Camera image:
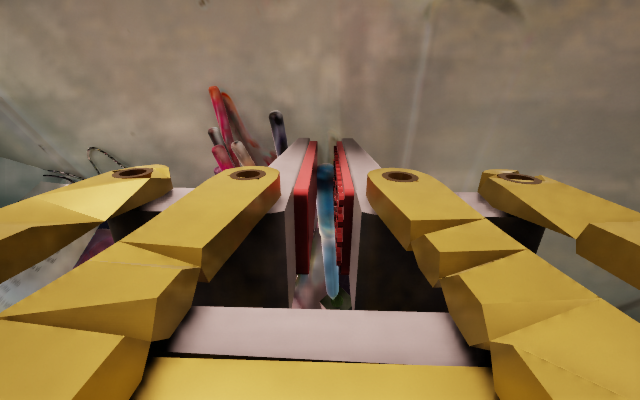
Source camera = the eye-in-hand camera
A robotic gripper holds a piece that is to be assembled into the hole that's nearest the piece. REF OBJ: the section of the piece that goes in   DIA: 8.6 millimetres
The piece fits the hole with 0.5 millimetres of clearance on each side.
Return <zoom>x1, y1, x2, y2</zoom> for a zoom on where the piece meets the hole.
<zoom>280, 250, 380, 350</zoom>
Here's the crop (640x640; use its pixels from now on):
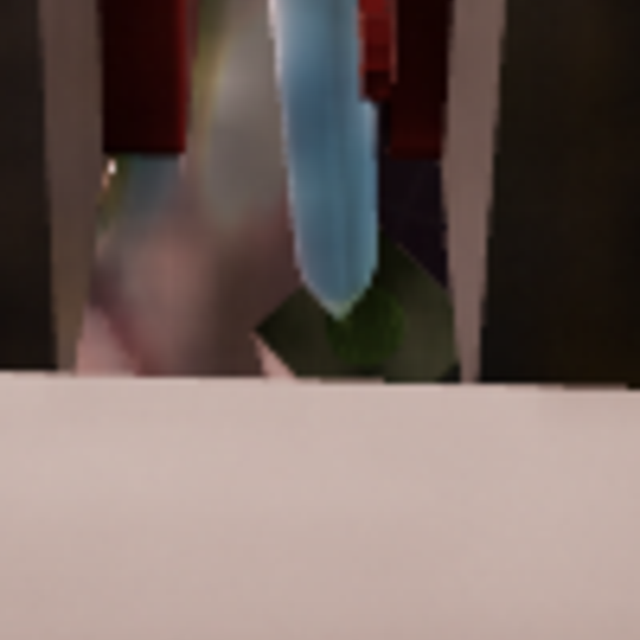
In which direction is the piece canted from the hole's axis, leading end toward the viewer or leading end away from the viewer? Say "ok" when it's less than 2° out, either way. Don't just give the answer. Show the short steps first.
Leading end at (339,312)
50 mm back along its center line: (327,107)
If it were straight, that would be at (293,104)
The difference has a component of 9.6 px toward the viewer
At about 9.49 px/mm, that's 9.6 / 9.49 = 1.0 mm
Its top leans asin(1.0 / 50) = 1° that way, so its leading end points away from the viewer
=> ok
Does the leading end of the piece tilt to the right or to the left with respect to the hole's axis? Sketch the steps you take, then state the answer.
Leading end at (339,312)
50 mm back along its center line: (327,107)
If it were straight, that would be at (293,104)
The difference has a component of 33.2 px to the right
At about 10.5 px/mm, that's 33.2 / 10.5 = 3.2 mm
Its top leans asin(3.2 / 50) = 4° that way, so its leading end points to the left
=> left
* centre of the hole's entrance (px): (364,324)
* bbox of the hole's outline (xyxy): [324, 285, 405, 365]
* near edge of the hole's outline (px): (373,365)
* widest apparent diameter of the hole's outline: 82 px
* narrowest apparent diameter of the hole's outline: 80 px
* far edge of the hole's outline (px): (356,285)
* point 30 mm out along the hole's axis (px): (342,214)
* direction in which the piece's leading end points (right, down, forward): [0.06, 0.66, 0.75]
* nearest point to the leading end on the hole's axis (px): (361,307)
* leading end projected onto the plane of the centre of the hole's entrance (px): (343,328)
